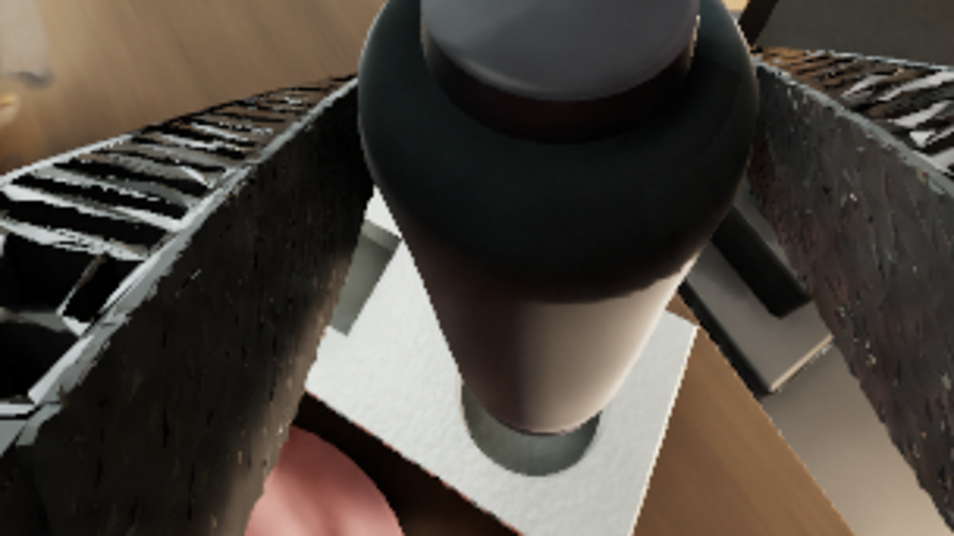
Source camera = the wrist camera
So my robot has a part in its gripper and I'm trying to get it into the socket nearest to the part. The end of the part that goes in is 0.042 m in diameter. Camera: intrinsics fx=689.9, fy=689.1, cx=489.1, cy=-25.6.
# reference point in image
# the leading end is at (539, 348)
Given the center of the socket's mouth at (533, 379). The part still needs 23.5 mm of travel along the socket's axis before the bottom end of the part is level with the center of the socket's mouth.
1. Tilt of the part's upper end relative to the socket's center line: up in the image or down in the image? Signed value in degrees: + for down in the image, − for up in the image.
-7
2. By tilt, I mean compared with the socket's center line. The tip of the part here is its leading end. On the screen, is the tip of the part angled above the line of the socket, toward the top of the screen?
No
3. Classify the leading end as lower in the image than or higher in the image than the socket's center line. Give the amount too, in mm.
higher, 3.8 mm
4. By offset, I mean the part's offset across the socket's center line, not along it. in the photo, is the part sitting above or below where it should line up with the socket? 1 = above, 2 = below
1
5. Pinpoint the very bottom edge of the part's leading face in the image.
(543, 438)
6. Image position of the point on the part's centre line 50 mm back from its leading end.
(543, 273)
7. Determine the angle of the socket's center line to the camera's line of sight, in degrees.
7°
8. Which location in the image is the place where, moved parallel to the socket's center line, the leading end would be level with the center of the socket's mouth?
(536, 362)
